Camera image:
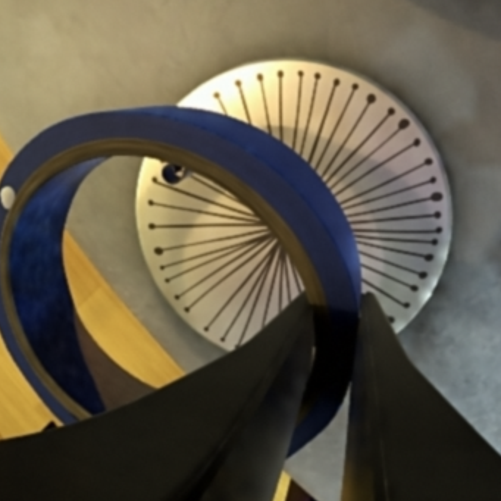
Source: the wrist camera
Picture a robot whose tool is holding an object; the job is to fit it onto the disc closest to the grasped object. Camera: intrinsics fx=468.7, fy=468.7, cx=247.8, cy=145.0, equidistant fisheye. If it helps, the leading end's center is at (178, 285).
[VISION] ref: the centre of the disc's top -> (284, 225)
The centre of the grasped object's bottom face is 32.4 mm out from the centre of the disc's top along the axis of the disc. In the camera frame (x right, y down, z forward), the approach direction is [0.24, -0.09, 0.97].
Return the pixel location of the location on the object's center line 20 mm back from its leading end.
(145, 319)
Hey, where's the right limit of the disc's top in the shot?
(452, 231)
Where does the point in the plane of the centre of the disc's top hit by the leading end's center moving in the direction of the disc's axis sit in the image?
(216, 250)
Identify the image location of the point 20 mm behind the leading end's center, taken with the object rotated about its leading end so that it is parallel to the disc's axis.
(145, 316)
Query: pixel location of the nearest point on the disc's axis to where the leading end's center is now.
(262, 258)
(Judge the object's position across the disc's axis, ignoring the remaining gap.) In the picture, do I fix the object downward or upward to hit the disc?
Fix it upward in the picture.
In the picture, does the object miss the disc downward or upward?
It misses downward in the picture.
